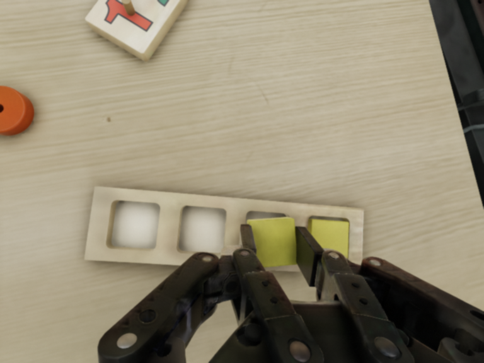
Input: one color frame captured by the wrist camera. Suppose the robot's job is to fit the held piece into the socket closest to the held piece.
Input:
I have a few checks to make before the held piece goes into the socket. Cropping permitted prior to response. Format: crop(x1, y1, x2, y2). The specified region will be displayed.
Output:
crop(220, 180, 320, 280)
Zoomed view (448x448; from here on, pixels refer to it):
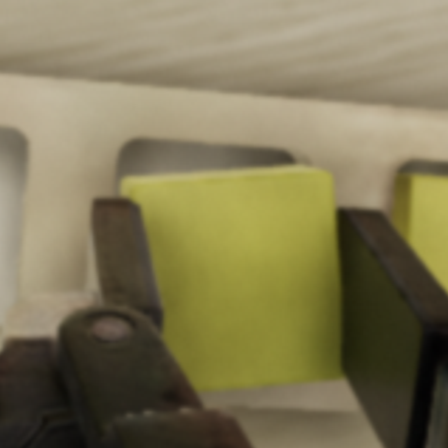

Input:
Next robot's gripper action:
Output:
Twist the held piece 8.3° clockwise, as seen from its back end. Then guide it straight in.

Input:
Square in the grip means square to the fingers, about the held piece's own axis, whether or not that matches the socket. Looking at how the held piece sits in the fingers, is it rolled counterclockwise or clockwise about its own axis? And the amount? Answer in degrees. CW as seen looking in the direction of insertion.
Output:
5.8° counterclockwise

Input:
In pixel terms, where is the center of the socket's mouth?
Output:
[209, 246]

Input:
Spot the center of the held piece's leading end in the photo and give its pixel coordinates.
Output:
[218, 265]

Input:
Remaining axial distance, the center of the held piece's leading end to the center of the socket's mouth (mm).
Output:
Unclear from nearly end-on: about 8 to 28 mm. A look from the side would help.

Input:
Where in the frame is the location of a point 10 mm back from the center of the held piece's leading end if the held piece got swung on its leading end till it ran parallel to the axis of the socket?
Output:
[232, 275]

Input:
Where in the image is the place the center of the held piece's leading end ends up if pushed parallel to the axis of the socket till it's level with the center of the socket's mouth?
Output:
[200, 253]
